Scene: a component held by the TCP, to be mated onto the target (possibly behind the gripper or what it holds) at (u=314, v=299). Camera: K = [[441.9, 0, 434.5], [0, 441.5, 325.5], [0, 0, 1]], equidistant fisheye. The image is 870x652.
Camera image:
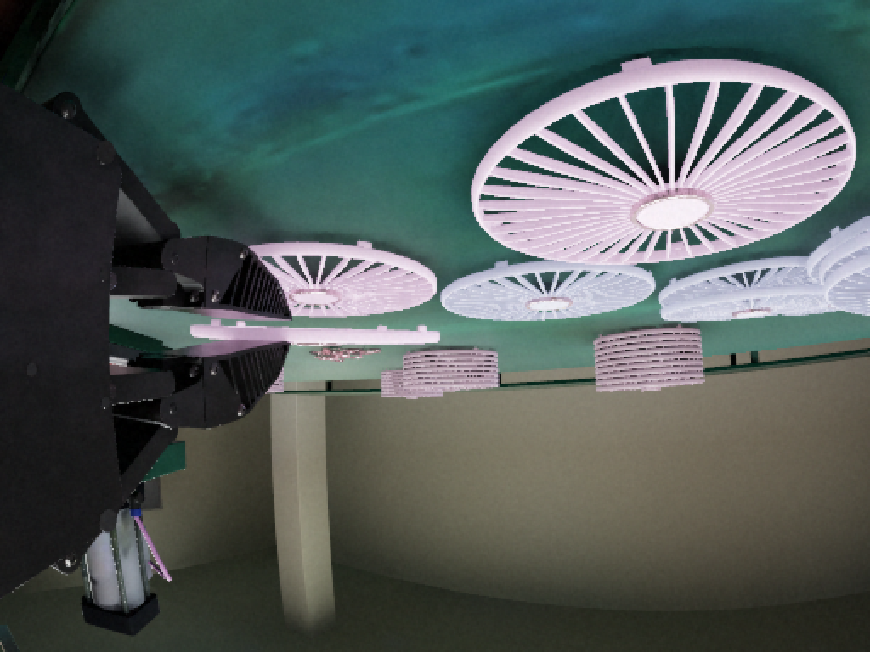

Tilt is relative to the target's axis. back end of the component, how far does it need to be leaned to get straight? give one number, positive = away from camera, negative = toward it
-10°
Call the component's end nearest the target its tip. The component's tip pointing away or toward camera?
toward
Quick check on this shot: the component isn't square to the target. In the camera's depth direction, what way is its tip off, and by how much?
Toward the camera, 10°
